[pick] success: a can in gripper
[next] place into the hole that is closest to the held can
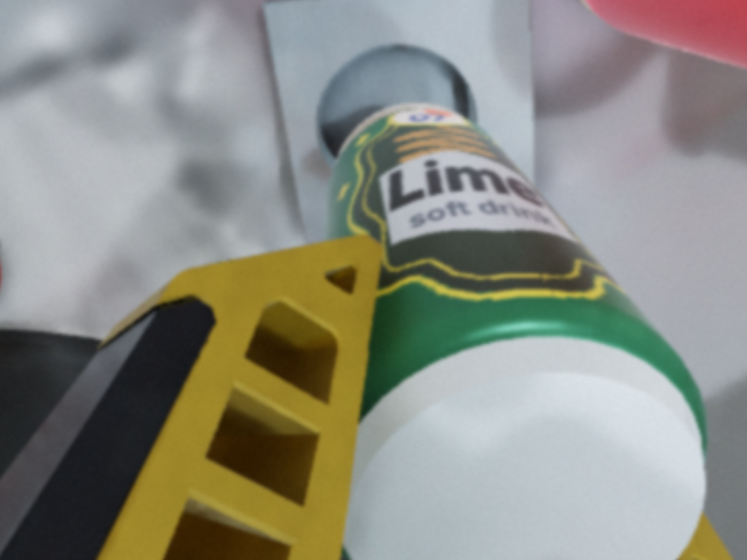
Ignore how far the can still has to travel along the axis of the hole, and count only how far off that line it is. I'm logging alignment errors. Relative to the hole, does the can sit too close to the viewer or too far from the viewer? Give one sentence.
It sits too far from the viewer.

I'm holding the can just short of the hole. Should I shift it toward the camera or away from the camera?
I should shift it toward the camera.

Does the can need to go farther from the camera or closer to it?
Closer to the camera, by 13.9 mm.
